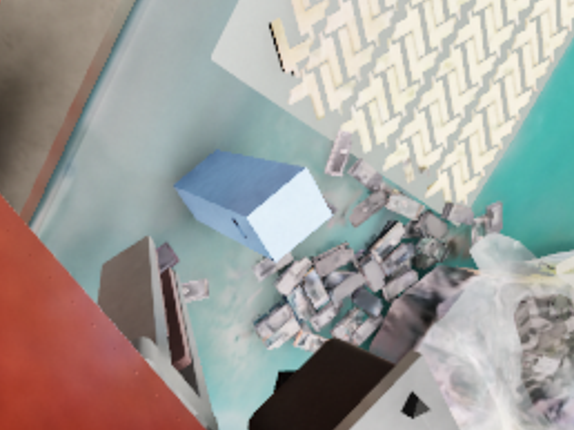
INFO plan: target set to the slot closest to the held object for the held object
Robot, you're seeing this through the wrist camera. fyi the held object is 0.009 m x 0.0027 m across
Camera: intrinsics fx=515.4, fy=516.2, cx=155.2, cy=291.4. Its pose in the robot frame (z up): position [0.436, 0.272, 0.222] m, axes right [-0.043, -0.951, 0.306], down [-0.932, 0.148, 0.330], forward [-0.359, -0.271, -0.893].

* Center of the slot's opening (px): [238, 227]
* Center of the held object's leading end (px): [173, 251]
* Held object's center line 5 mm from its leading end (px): [162, 259]
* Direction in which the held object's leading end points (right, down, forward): [0.78, -0.62, 0.00]
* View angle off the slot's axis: 76.9 degrees
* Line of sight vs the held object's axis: 85.4 degrees

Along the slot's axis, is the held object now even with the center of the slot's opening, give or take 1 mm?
No
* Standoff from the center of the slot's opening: 24 mm
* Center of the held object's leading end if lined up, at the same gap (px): [188, 269]
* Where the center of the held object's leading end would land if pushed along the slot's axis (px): [224, 208]

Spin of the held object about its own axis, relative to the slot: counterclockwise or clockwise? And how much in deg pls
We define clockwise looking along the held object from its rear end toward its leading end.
Unclear from this view: probably between 50.0 degrees clockwise and 9.0 degrees clockwise. I'd look again from closer, or from another side.

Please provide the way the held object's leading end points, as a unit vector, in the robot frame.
[0.54, -0.84, 0.03]

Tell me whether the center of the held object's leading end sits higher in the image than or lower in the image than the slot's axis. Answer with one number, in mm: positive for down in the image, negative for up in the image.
-9

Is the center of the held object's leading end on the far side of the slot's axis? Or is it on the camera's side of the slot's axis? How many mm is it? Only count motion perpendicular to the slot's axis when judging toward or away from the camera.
Hard to tell from this view: somewhere between 12 mm to the camera's side and 3 mm to the far side. I'd look again from closer, or from another side.

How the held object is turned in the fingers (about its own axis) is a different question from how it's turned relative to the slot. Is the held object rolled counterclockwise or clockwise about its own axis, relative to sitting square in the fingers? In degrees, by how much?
Unclear from this view: probably between 29.0 degrees clockwise and 12.0 degrees counterclockwise. A closer look or another angle would help.

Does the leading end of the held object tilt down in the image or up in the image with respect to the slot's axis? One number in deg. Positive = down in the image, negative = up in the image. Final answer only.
1.2

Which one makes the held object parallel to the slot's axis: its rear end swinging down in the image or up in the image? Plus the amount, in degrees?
1.2 degrees down

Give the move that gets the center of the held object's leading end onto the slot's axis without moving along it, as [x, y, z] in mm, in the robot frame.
[-7.1, -4.7, 2.0]

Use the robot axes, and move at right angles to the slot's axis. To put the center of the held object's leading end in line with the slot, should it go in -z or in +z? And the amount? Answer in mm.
2 mm +z

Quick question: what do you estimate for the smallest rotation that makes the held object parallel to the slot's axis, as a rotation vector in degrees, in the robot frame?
[1, 1, 0]
